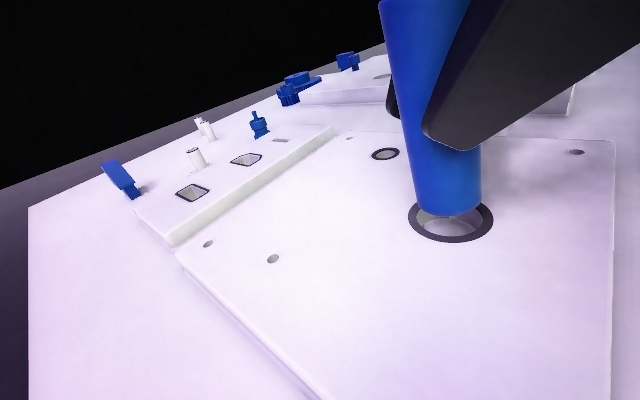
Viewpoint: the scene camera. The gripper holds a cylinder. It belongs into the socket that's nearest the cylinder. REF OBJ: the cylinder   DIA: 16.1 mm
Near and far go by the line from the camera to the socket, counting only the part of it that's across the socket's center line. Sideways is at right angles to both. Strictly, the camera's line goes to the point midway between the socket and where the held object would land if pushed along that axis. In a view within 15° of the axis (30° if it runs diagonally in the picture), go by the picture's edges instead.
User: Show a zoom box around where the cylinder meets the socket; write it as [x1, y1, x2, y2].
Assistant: [290, 0, 640, 350]
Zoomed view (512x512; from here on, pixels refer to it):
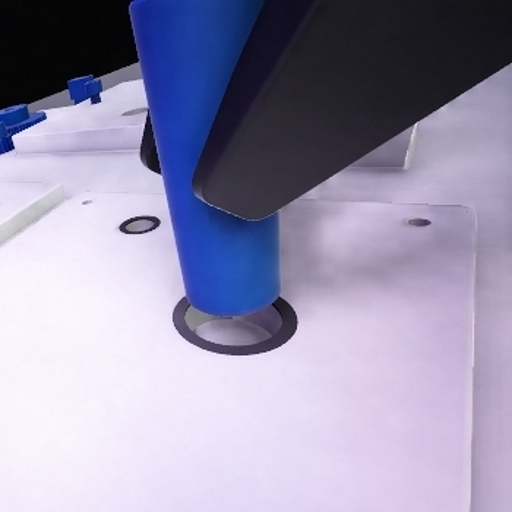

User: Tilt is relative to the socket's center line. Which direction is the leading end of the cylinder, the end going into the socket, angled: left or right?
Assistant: right

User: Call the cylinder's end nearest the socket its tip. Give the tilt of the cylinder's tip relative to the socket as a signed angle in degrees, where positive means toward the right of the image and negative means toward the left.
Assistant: +6°

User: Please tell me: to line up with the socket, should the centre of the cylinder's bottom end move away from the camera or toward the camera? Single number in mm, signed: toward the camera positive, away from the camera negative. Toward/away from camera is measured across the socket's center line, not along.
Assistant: +0.2
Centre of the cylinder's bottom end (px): (231, 290)
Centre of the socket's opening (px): (231, 315)
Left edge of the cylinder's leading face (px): (186, 292)
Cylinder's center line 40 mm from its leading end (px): (203, 56)
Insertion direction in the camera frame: [0.25, 0.81, 0.54]
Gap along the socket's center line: 6.0 mm
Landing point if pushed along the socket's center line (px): (230, 314)
